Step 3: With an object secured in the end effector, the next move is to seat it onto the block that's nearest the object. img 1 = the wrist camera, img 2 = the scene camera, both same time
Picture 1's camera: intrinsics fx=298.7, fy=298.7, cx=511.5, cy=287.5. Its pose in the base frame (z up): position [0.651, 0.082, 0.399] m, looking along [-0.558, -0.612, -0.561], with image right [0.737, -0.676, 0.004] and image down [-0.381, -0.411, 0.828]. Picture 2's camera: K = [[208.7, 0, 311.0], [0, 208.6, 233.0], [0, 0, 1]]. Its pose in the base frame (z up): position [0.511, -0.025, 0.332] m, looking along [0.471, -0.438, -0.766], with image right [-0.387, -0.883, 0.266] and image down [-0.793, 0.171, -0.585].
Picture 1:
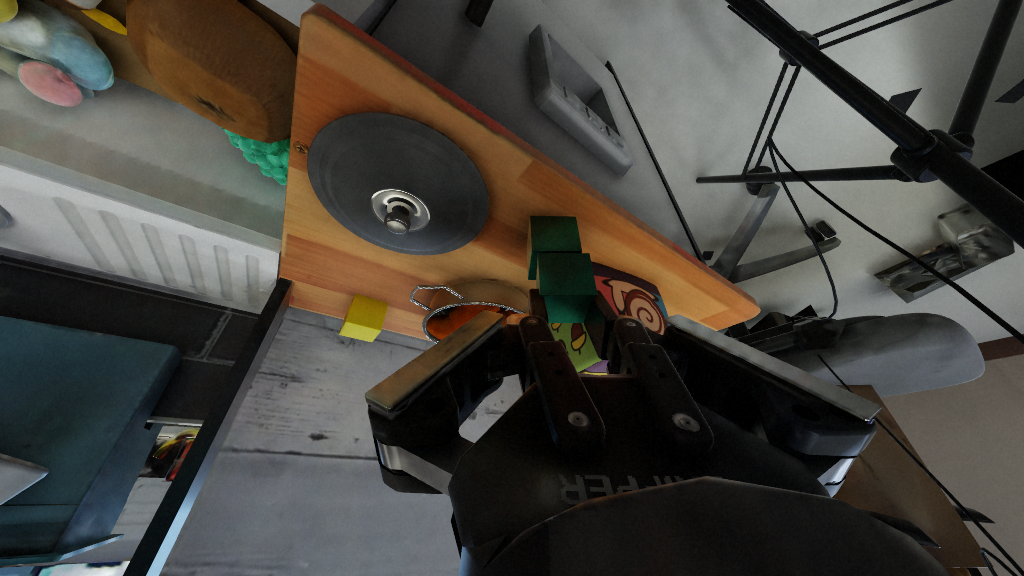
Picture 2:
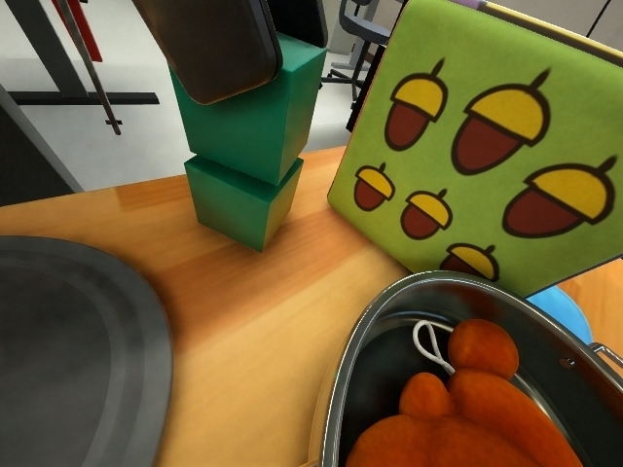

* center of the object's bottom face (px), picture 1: [560, 269]
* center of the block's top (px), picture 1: [553, 266]
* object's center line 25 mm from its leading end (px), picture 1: [564, 303]
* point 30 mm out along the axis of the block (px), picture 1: [557, 309]
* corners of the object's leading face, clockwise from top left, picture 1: [537, 253], [589, 252], [581, 283], [535, 283]
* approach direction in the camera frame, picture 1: [0.00, -0.83, 0.56]
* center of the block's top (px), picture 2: [251, 160]
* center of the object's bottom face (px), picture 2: [255, 147]
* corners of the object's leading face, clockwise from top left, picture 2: [189, 152], [239, 117], [307, 144], [277, 186]
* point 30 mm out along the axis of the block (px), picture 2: [257, 52]
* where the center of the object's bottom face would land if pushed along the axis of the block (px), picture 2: [255, 154]
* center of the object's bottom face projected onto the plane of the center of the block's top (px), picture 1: [560, 265]
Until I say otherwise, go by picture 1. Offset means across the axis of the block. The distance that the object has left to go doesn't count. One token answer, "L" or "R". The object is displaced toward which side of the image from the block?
R
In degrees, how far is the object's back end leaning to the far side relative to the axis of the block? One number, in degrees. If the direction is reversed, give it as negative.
-3
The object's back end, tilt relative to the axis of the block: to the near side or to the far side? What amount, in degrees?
near side, 3°
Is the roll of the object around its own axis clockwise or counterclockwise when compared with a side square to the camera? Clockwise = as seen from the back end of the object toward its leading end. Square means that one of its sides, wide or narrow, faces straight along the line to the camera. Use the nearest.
clockwise
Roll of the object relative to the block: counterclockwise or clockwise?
counterclockwise
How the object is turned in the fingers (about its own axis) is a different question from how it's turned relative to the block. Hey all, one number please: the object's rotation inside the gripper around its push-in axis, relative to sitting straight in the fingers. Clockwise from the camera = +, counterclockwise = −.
-2°
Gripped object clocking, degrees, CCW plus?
+2°
